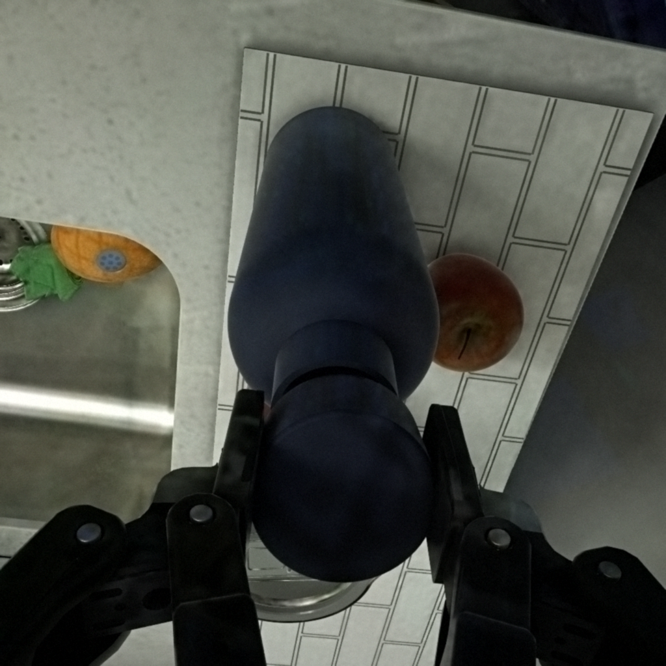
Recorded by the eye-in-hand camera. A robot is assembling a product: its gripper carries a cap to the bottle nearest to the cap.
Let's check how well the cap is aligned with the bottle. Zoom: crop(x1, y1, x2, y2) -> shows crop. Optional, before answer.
crop(220, 320, 500, 600)
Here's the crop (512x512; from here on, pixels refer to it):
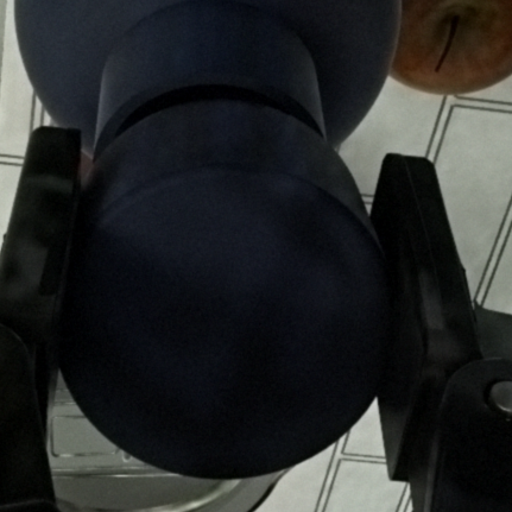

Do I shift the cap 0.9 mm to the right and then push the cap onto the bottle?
No. That move goes the wrong way. Swing the cap's back end 18° further from the camera, pivoting on its leading end. Shift the cap 0.9 mm to the left. Then slide it straight on.

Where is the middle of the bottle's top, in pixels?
(210, 171)

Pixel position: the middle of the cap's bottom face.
(218, 237)

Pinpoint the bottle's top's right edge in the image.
(330, 168)

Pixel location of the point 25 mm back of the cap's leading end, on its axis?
(225, 321)

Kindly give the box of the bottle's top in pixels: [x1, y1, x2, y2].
[93, 73, 330, 259]

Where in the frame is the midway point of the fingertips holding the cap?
(226, 187)

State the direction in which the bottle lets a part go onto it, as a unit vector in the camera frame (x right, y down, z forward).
[-0.01, -0.53, 0.85]

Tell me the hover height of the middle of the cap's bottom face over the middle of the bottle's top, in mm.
14.6 mm

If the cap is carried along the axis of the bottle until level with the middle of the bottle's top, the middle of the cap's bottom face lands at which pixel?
(216, 173)
